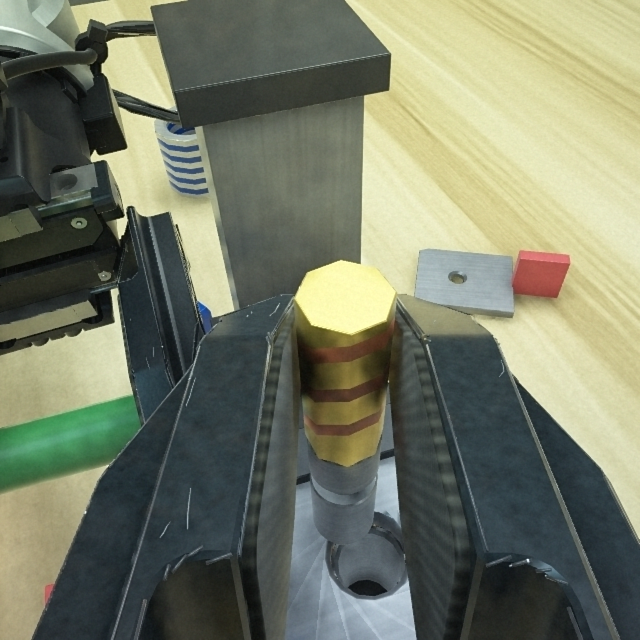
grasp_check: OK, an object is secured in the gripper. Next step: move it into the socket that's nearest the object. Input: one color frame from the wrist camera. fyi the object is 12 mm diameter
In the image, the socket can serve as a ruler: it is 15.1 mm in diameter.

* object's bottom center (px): (343, 520)
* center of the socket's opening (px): (368, 553)
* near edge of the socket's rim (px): (368, 598)
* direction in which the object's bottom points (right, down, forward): [0.03, 0.66, 0.75]
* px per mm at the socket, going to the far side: 5.1
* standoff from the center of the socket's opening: 1.7 mm
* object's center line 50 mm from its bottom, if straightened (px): (340, 372)
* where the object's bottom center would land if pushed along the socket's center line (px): (343, 523)
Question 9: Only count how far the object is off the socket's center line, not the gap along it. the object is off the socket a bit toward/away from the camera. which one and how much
away, 5.8 mm
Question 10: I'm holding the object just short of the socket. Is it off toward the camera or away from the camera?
It's off away from the camera.
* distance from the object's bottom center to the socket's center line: 7.8 mm
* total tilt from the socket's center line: 1°
